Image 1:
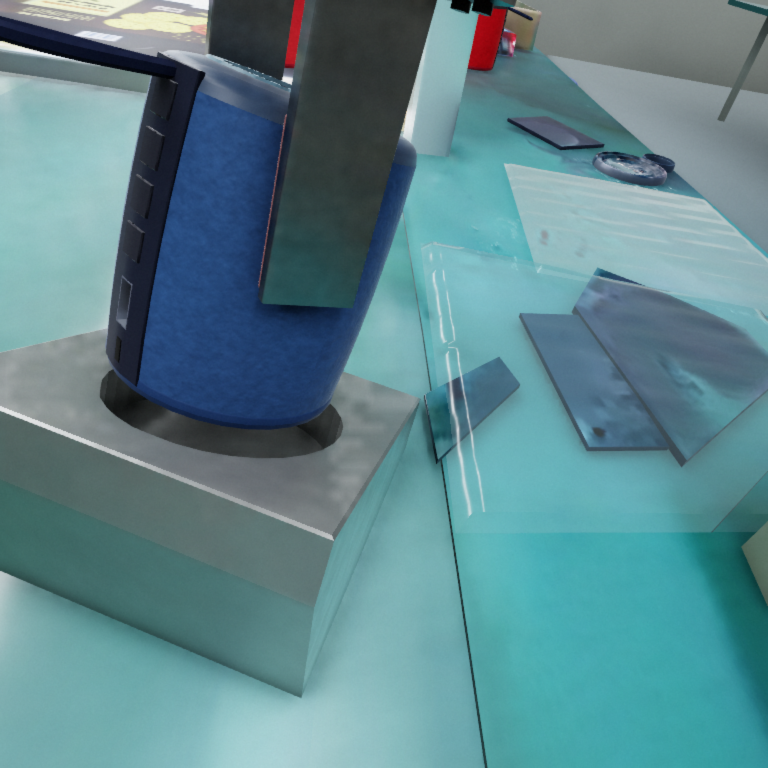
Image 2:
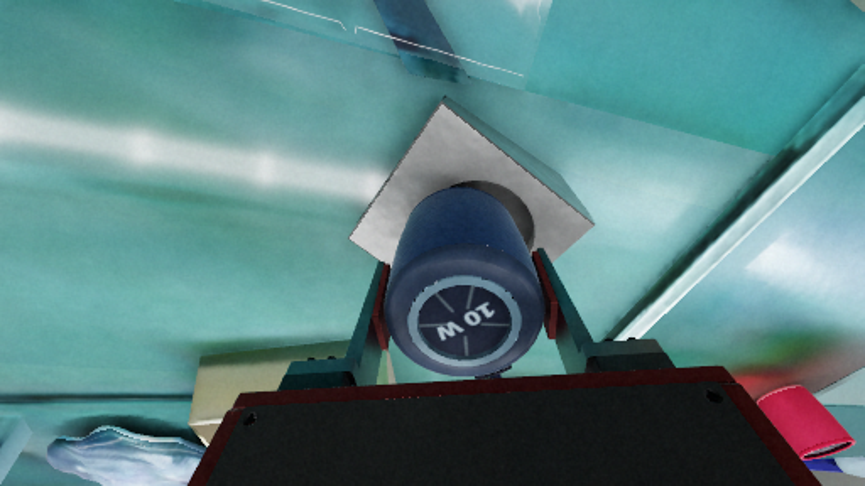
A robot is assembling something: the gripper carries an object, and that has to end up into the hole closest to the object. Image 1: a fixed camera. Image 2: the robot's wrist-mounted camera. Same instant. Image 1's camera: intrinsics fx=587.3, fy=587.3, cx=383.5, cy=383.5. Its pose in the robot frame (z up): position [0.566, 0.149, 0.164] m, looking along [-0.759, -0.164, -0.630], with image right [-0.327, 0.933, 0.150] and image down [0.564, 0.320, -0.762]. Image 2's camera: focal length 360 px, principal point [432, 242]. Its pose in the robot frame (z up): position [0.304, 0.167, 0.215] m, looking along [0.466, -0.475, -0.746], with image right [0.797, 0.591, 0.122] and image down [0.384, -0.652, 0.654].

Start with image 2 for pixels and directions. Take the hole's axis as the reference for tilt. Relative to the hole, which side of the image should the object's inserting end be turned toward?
Right

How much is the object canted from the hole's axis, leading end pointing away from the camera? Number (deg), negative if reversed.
2

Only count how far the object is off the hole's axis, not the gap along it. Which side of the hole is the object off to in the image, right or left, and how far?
Left, 11.0 mm

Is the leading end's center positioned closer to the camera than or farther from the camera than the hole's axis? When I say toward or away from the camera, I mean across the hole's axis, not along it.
farther

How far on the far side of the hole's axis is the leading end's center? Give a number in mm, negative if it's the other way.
2.5
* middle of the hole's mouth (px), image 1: [228, 400]
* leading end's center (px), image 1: [225, 368]
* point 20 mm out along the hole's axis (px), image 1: [240, 342]
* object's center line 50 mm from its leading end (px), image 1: [263, 226]
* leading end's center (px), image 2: [459, 239]
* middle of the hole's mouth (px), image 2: [476, 235]
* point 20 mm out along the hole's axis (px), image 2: [474, 248]
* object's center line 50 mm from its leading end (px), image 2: [461, 278]
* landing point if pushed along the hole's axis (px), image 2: [460, 234]
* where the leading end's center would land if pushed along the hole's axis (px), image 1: [221, 386]

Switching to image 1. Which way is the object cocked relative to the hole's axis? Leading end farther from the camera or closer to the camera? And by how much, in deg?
farther, 8°

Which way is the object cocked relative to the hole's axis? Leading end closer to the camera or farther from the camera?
farther
